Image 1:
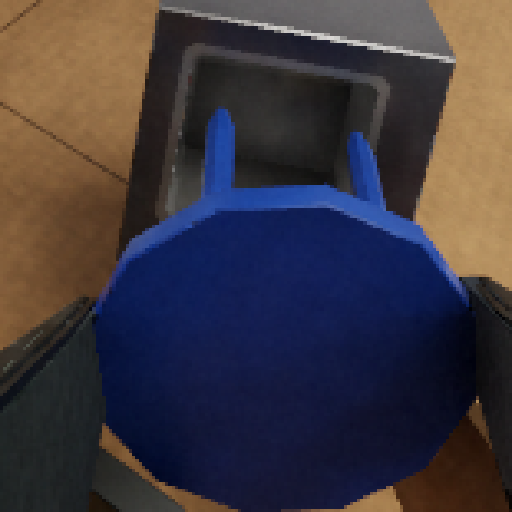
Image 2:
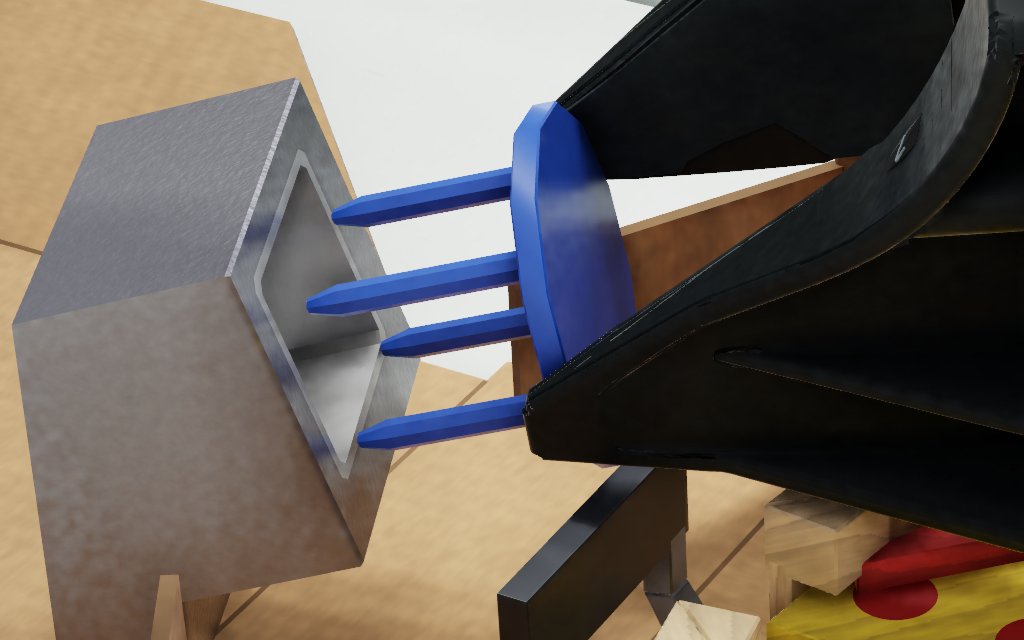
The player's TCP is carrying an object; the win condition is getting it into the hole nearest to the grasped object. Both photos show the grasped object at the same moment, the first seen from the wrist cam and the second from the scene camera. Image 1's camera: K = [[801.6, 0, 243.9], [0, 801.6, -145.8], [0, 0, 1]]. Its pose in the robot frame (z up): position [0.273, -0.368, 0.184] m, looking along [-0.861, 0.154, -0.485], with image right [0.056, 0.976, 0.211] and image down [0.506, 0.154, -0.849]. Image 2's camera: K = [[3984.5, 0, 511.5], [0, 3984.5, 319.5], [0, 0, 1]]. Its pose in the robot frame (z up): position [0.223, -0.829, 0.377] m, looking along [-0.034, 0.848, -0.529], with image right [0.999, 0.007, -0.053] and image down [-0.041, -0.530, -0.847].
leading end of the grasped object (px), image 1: [274, 181]
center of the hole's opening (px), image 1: [269, 152]
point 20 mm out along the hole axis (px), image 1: [269, 226]
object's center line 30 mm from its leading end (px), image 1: [281, 320]
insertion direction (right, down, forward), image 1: [0.03, -0.21, 0.98]
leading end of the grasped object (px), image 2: [345, 328]
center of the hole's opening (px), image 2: [322, 313]
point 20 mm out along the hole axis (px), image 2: [448, 285]
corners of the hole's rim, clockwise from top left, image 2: [302, 159], [382, 337], [343, 469], [258, 286]
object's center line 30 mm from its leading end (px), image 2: [539, 292]
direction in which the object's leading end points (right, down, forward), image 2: [-0.95, 0.18, 0.25]
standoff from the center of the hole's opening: 1.5 mm
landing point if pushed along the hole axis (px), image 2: [336, 330]
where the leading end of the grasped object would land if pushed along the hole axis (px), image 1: [274, 176]
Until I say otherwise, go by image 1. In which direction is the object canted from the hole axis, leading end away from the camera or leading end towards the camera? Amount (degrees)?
towards, 4°
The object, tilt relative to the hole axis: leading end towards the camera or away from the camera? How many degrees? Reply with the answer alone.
towards, 4°
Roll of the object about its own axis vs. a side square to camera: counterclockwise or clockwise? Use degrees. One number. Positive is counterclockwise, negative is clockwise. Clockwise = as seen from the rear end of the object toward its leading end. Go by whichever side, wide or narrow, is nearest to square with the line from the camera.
-14
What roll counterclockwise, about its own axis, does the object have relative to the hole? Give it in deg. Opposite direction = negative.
-1
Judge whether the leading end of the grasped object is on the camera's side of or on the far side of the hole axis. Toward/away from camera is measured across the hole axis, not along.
far side
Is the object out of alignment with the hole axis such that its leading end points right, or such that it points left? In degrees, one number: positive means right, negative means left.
-1
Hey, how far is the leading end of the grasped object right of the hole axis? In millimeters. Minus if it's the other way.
0.9
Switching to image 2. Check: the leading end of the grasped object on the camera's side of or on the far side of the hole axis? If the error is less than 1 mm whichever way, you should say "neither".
far side
